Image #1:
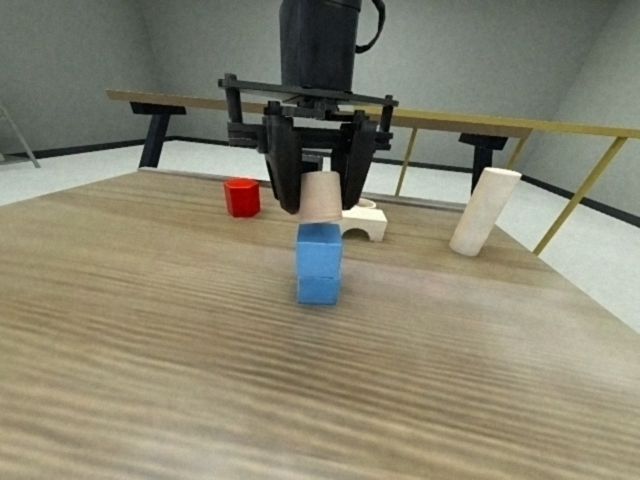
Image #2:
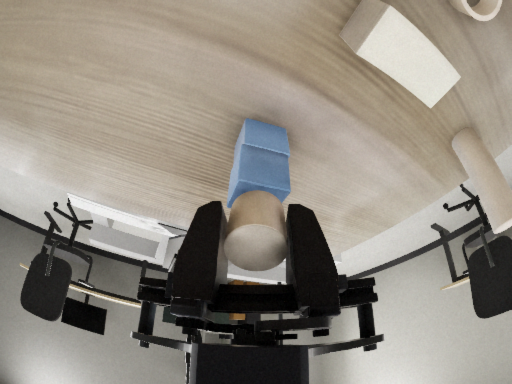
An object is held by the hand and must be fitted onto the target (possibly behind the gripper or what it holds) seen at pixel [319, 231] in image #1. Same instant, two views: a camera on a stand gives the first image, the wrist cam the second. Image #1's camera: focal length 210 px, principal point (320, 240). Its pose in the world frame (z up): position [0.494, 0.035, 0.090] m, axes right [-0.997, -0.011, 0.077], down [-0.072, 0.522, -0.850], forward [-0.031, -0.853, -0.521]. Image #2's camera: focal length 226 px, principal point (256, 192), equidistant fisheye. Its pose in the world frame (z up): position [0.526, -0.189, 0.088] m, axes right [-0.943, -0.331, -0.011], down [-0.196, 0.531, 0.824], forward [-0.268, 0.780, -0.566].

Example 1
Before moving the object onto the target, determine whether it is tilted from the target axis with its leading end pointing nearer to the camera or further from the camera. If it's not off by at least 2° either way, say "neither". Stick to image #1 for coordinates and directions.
nearer
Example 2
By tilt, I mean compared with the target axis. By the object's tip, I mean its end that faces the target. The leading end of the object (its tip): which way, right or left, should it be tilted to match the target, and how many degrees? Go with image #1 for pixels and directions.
Left, 10°
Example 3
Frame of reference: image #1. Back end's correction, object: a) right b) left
a
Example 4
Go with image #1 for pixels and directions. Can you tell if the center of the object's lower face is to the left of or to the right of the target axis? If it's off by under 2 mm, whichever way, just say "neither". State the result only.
neither
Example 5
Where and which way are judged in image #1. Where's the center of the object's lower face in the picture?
(320, 221)
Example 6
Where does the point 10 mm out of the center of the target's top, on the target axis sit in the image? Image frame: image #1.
(320, 218)
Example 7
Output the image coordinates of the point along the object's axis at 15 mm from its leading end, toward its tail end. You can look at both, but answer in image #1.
(318, 198)
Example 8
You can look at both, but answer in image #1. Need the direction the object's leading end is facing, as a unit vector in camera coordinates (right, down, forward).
[0.09, 0.99, 0.12]
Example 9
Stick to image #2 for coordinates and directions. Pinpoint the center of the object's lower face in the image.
(257, 213)
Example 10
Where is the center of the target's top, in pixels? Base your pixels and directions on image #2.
(256, 201)
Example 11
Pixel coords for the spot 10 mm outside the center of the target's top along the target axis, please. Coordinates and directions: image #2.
(256, 216)
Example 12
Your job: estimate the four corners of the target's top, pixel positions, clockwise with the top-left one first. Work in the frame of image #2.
(237, 181), (292, 192), (271, 216), (225, 208)
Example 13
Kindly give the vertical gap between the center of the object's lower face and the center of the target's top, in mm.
7.6 mm
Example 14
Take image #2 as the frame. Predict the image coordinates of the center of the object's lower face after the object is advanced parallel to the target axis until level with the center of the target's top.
(257, 201)
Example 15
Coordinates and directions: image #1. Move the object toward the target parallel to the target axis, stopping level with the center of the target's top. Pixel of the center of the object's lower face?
(320, 231)
